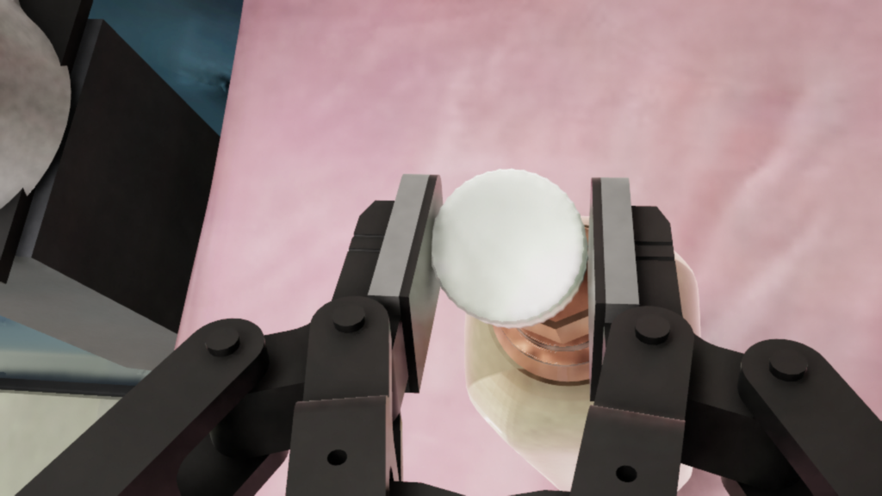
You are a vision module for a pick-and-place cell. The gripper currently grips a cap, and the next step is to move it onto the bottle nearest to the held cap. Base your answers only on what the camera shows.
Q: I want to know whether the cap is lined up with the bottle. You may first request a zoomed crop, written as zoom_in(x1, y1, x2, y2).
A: zoom_in(330, 90, 620, 380)
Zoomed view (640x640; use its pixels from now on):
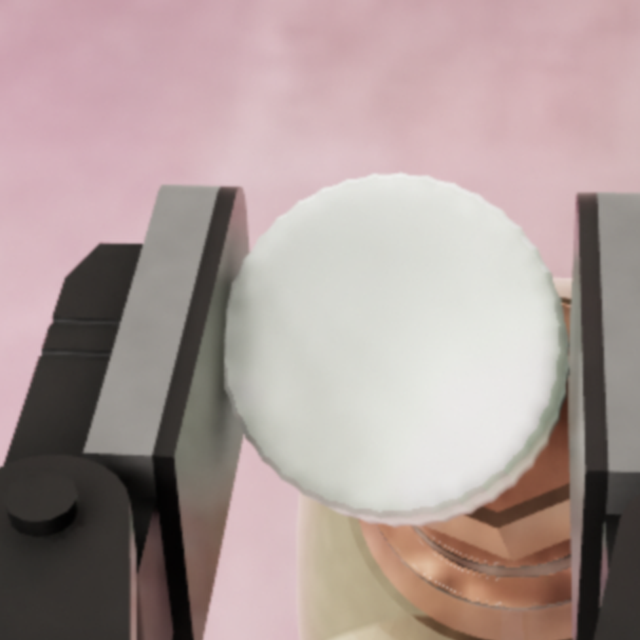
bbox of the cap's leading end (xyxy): [243, 201, 569, 527]

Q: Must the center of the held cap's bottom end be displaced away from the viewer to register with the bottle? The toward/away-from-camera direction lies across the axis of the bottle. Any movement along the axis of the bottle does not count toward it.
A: no

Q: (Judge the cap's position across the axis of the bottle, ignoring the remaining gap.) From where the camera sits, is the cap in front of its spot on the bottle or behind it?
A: behind

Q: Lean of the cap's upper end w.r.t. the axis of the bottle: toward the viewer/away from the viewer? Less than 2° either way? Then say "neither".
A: toward

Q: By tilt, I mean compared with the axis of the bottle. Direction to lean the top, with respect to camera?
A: Away from the camera.
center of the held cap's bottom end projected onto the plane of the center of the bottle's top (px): [423, 401]
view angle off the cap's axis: 7°
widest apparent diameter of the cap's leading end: 328 px
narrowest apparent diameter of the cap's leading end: 322 px
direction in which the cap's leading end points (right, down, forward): [0.15, 0.11, 0.98]
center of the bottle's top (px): [498, 402]
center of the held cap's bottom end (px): [404, 363]
